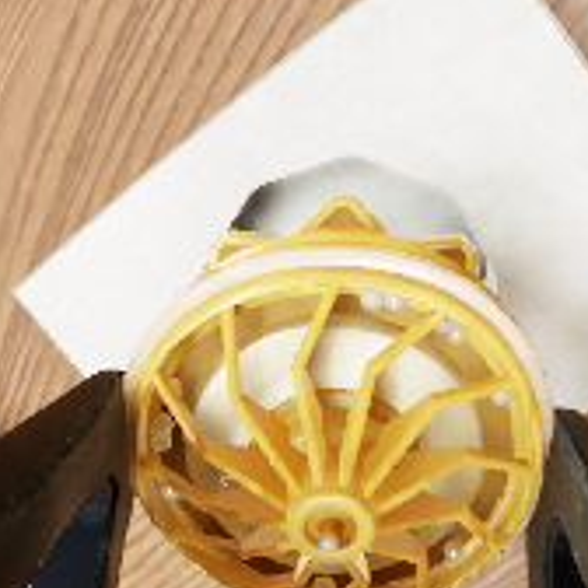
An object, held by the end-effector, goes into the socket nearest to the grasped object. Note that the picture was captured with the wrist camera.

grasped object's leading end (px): (340, 369)
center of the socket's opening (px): (348, 303)
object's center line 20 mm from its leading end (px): (333, 445)
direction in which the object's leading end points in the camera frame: [0.01, -0.28, 0.96]
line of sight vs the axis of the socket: 19°
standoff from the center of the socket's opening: 28.6 mm
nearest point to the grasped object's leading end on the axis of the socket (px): (343, 368)
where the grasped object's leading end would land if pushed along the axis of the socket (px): (346, 304)
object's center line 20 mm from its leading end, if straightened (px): (335, 436)

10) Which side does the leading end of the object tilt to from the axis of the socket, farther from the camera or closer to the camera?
closer

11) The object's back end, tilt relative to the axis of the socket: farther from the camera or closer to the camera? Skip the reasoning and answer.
farther

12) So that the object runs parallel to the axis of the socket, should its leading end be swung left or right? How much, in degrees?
0°
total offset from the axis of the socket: 0.4 mm
